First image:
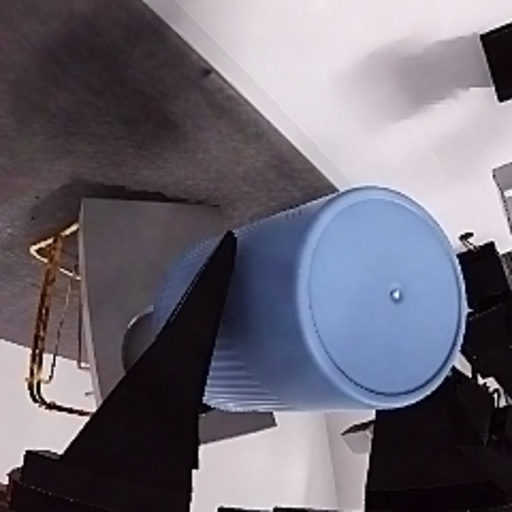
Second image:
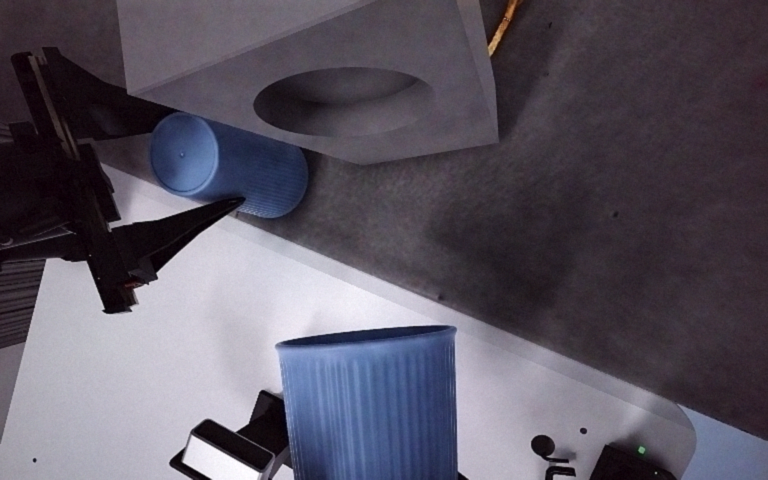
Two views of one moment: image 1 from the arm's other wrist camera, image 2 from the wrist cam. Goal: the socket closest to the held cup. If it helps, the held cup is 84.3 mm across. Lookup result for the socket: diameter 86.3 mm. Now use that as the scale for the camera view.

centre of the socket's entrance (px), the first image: (181, 357)
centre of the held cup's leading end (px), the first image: (241, 322)
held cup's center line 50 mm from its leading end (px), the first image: (289, 313)
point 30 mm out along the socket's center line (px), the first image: (194, 347)
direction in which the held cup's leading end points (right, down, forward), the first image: [-0.52, 0.29, 0.80]
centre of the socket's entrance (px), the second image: (348, 111)
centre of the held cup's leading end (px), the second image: (367, 333)
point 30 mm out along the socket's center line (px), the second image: (353, 173)
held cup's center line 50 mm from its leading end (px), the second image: (376, 449)
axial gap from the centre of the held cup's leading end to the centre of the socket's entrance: 107.9 mm
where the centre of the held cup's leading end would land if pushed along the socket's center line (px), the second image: (348, 104)
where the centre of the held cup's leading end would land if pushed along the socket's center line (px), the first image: (178, 368)
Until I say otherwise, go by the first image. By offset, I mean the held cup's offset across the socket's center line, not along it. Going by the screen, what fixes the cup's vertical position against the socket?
Bring it higher
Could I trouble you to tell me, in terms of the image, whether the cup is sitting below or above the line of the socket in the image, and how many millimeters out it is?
Below, 8.6 mm
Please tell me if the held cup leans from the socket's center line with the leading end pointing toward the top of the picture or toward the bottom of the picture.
up
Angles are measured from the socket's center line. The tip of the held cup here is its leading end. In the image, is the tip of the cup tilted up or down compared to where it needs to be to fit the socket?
up
